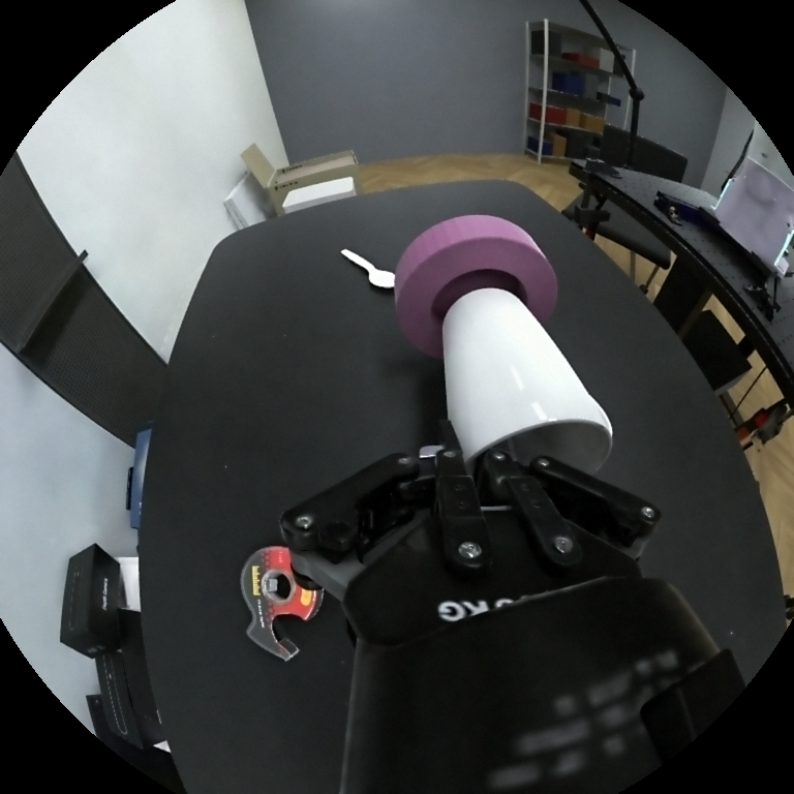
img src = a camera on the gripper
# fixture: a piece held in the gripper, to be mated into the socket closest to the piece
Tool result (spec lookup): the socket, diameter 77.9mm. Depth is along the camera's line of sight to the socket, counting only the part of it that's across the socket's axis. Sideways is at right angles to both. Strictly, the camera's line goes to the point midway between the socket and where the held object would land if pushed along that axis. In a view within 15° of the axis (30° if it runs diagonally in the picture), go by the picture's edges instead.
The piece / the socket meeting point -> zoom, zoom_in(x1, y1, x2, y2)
zoom_in(300, 220, 600, 520)
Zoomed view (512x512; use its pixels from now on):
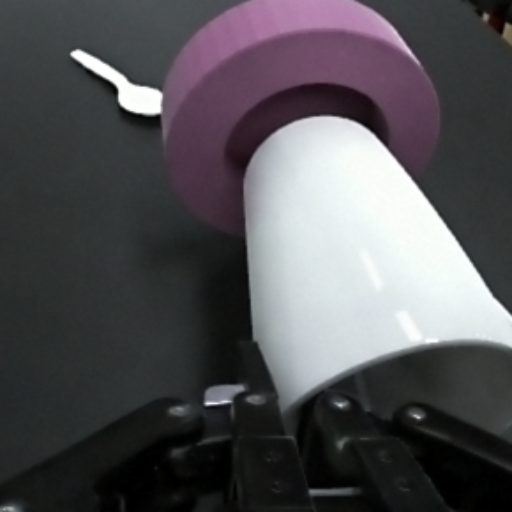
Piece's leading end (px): [317, 182]
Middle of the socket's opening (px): [308, 153]
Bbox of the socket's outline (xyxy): [223, 83, 389, 210]
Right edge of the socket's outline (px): [389, 127]
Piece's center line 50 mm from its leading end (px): [345, 254]
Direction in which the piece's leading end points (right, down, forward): [-0.01, -0.72, 0.69]
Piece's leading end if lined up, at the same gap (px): [313, 167]
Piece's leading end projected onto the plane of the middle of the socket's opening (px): [312, 168]
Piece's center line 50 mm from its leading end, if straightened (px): [346, 272]

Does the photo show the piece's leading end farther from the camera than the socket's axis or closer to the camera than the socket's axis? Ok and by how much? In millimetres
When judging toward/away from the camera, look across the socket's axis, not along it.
Farther, 10.3 mm

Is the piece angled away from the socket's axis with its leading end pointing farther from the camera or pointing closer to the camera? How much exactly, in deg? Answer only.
Farther, 12 degrees

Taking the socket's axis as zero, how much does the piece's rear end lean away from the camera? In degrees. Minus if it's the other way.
-12
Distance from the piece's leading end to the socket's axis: 10.3 mm
